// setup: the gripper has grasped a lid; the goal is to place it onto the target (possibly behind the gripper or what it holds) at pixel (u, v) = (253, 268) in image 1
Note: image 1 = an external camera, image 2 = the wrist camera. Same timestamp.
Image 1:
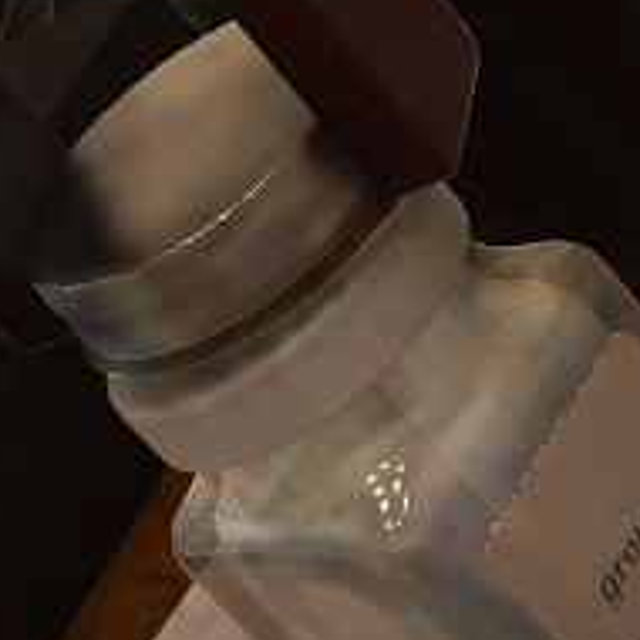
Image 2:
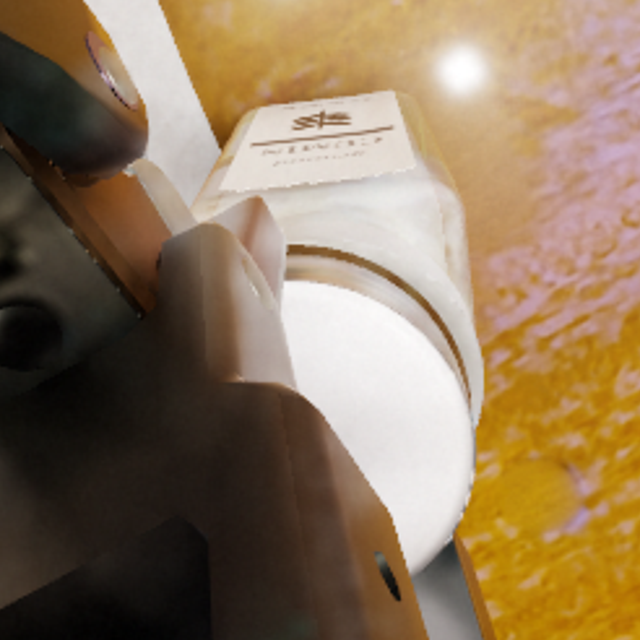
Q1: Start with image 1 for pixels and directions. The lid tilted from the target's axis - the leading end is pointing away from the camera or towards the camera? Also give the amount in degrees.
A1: Away, 4.4°
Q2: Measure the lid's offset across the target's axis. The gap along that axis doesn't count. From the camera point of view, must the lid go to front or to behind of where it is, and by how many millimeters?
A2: To front, 3.1 mm
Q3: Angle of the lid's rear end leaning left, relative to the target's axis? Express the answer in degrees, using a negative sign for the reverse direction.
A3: -1.4
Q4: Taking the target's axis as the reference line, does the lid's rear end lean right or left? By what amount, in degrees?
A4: Right, 1.4°
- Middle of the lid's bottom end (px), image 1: [252, 225]
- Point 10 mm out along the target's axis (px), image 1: [191, 199]
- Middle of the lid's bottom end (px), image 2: [298, 409]
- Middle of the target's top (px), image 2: [328, 389]
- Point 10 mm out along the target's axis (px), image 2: [327, 429]
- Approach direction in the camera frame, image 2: [0.05, -0.23, 0.97]
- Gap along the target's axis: 2.4 mm
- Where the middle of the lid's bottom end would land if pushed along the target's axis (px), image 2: [299, 399]
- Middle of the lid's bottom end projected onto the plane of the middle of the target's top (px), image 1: [266, 241]
